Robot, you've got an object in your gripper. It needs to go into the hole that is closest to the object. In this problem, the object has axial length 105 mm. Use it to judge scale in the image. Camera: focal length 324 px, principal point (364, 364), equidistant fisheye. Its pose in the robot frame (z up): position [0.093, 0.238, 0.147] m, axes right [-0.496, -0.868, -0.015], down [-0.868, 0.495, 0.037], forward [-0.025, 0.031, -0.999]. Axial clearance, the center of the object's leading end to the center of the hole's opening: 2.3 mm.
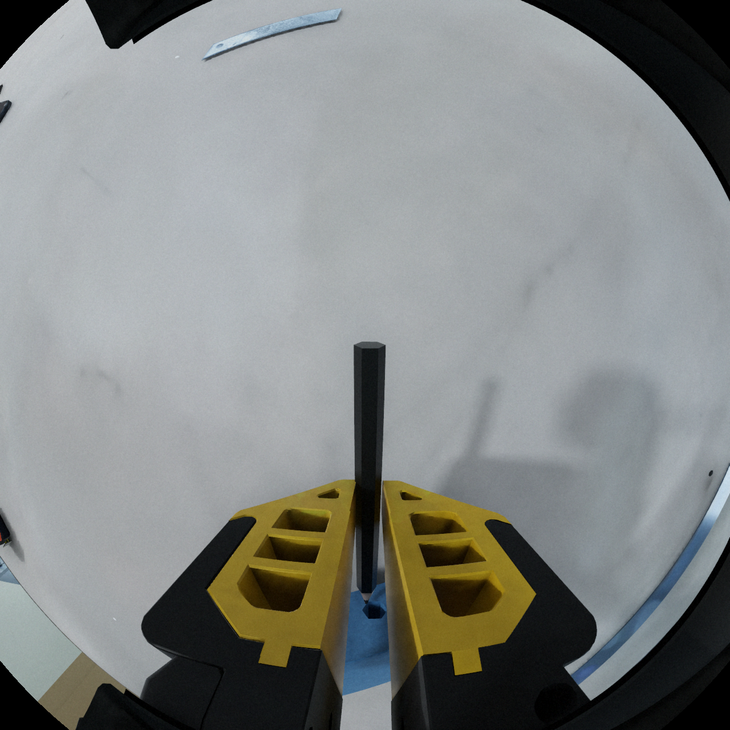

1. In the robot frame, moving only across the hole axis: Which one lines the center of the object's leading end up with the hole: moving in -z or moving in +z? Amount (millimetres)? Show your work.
Move right ≈ 3.5 mm, along [-0.50, -0.87, 0.01]
Move away from the camera ≈ -2.2 mm, along [0.22, -0.13, -0.97]
z: 3.5 × 0.01 + -2.2 × -0.97 = 2.2 mm
=> +z, 2.2 mm
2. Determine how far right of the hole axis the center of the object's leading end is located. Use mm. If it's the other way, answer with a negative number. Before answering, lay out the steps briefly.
Leading end at (366, 602), hole at (374, 609)
Gap along the axis ≈ 2.3 mm
Pushed straight in, it lands at (366, 605)
Its miss has a component of 8.5 px left
Scale that way ≈ 2.47 px/mm
Offset = 8.5 / 2.47 = 3.4 mm
=> -3.4
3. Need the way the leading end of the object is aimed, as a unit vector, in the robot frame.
[-0.83, 0.49, -0.26]
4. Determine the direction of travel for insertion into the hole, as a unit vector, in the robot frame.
[-0.84, 0.48, -0.26]
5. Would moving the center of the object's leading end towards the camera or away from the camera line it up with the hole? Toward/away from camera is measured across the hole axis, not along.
towards
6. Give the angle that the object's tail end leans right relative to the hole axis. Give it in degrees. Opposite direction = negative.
1
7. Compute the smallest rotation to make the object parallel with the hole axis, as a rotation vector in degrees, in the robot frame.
[0, 0, 1]
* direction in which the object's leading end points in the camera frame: [-0.01, 0.95, 0.30]
